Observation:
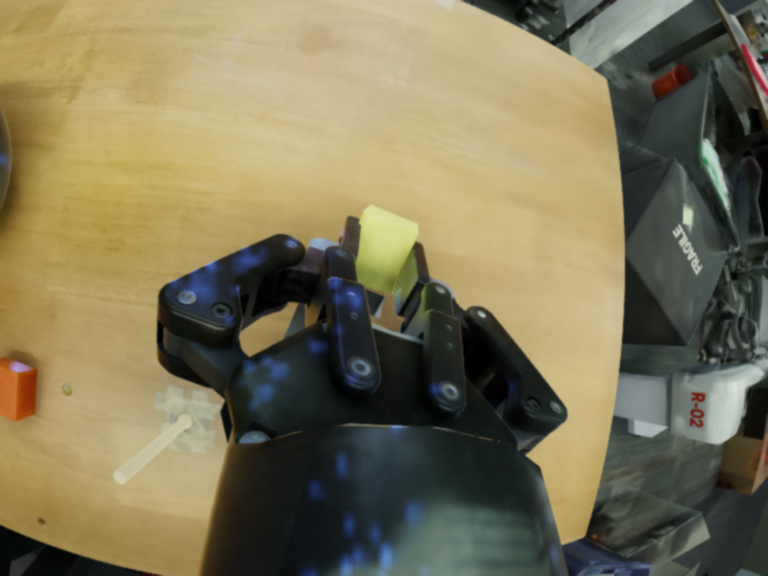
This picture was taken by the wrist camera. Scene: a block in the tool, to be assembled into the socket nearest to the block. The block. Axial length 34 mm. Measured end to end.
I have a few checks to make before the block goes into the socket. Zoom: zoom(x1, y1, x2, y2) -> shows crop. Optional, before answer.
zoom(270, 160, 440, 330)
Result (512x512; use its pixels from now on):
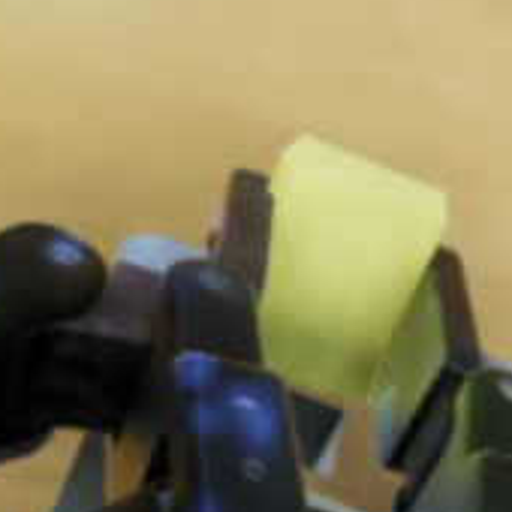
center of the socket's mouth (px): (261, 409)
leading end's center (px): (292, 354)
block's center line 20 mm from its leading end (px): (337, 248)
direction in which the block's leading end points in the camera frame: [-0.39, 0.87, 0.32]
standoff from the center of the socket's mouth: 11 mm
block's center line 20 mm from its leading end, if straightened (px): (345, 252)
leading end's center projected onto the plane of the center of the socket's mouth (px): (265, 407)
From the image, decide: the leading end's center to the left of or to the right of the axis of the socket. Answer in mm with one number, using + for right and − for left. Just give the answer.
0
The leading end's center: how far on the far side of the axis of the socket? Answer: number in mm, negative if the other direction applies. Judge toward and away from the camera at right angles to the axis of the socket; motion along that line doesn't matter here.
2
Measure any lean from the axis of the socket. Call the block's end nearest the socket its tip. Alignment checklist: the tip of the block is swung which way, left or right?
right
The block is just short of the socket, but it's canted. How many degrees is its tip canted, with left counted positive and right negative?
-4°
